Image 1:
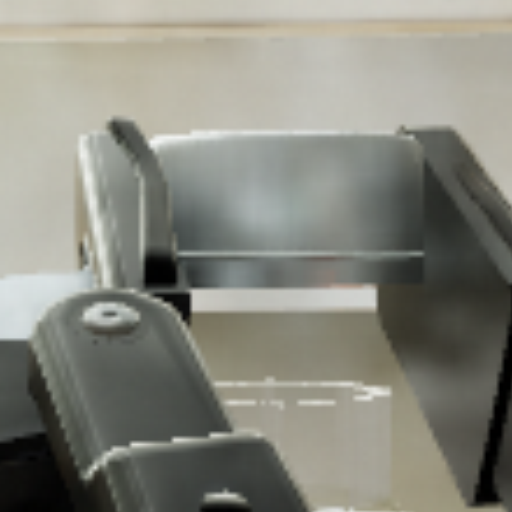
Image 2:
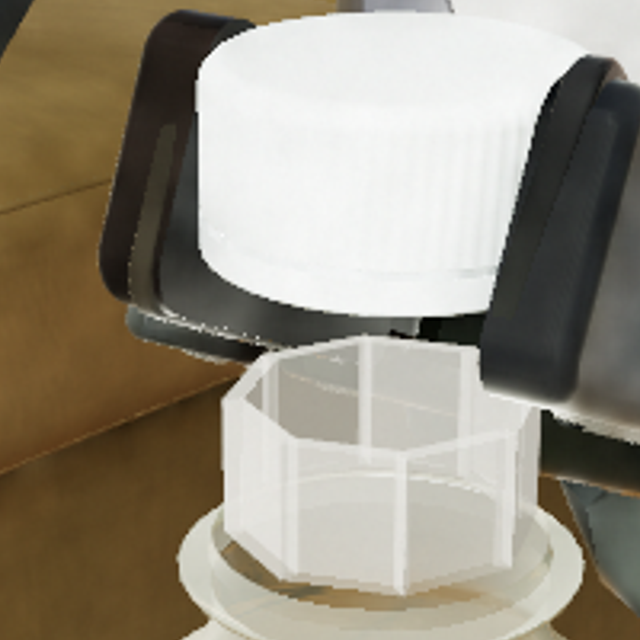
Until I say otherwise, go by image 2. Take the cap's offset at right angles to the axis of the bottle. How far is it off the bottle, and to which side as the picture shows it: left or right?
1 mm to the right
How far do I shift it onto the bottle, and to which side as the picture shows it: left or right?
1 mm to the left
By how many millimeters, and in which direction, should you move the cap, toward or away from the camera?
2 mm toward the camera
